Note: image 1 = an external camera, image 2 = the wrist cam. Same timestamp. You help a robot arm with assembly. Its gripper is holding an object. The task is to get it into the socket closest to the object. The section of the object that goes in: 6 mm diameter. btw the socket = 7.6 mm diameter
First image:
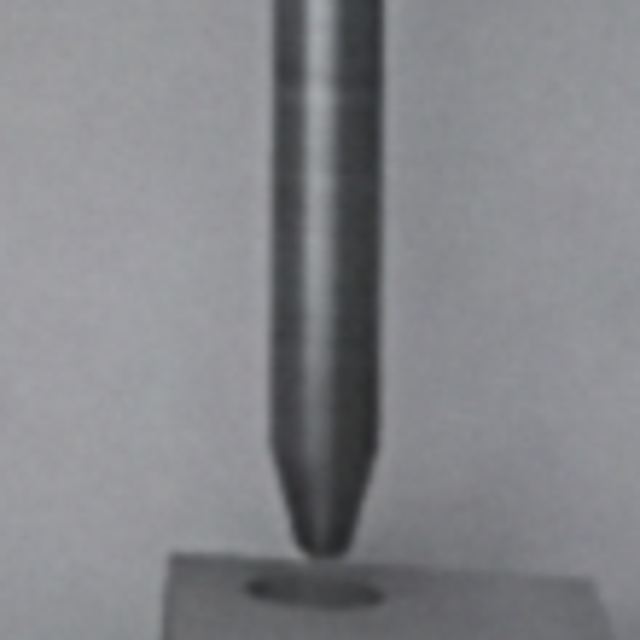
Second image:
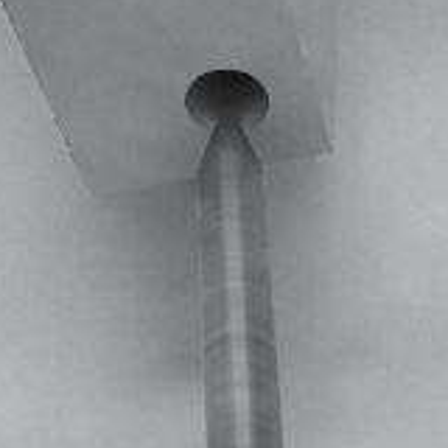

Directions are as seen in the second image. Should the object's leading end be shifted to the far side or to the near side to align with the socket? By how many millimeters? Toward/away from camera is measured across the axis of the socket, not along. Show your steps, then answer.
The second image: leading end at [227, 128], socket at [227, 102]
The first image: leading end at [323, 555], socket at [316, 592]
Let g be the gap along the axis, d the offset away from the second image's camera, and s the offset to the right in the second image
s ≈ 0.2 mm
In the second image it looks 2.3 mm out along the axis: 0.65 g + 0.76 d = 2.3
In the first image it looks 2.0 mm out along the axis: 0.98 g + 0.21 d + 0.06 s = 2.0
Solving: g = 1.7 mm, d = 1.6 mm
Answer: Near side, 1.6 mm

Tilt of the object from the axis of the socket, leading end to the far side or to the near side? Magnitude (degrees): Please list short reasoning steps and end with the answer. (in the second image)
Leading end at [227, 128]
30 mm back along its center line: [242, 402]
If it were straight, that would be at [208, 383]
The difference has a component of 19.5 px to the far side
At about 8.28 px/mm, that's 19.5 / 8.28 = 2.4 mm
Its rear end leans asin(2.4 / 30) = 5° that way, so its leading end points to the near side
Answer: Near side, 5 degrees

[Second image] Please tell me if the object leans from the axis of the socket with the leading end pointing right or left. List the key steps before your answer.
Leading end at [227, 128]
30 mm back along its center line: [242, 402]
If it were straight, that would be at [208, 383]
The difference has a component of 35.5 px right
At about 12.74 px/mm, that's 35.5 / 12.74 = 2.8 mm
Its rear end leans asin(2.8 / 30) = 5° that way, so its leading end points left
Answer: Left
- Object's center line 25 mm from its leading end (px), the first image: [327, 92]
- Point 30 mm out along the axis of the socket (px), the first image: [358, 37]
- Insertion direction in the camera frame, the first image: [-0.08, 0.99, 0.14]
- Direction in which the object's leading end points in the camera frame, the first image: [-0.01, 1.00, 0.04]
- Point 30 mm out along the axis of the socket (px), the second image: [208, 353]
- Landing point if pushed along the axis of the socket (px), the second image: [228, 115]
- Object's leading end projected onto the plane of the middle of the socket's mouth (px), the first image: [321, 586]

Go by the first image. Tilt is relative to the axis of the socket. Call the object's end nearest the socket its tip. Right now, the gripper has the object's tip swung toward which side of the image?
Right

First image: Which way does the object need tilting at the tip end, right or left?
Left
